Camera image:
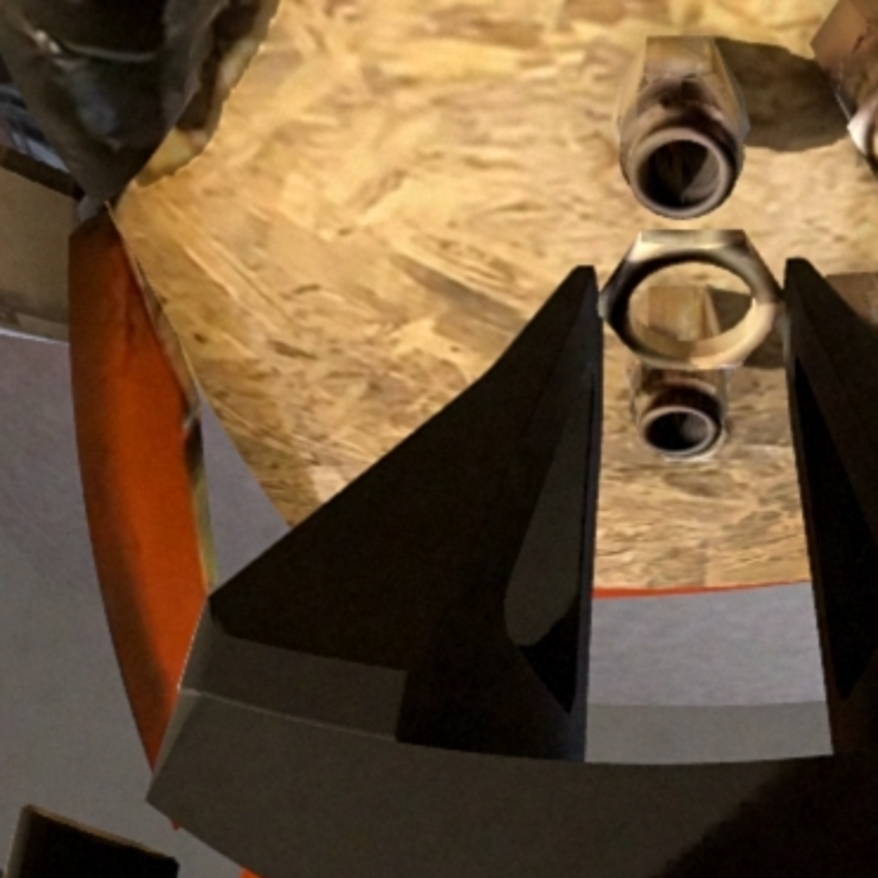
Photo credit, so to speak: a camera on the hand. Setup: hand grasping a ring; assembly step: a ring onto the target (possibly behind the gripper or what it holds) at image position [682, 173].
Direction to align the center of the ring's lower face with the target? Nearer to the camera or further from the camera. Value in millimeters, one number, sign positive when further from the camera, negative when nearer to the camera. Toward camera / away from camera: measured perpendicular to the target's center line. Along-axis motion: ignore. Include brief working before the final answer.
Leading end at (691, 296), target at (682, 173)
Gap along the axis ≈ 35.1 mm
Pushed straight on, it lands at (685, 181)
Its miss has a component of 8.5 px further from the camera
Scale that way ≈ 4.51 px/mm
Offset = 8.5 / 4.51 = 1.9 mm
Answer: -1.9

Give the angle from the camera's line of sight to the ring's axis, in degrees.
41

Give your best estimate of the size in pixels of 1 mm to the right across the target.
5.2

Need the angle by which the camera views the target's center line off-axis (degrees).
29

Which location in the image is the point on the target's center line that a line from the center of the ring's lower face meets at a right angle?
(687, 286)
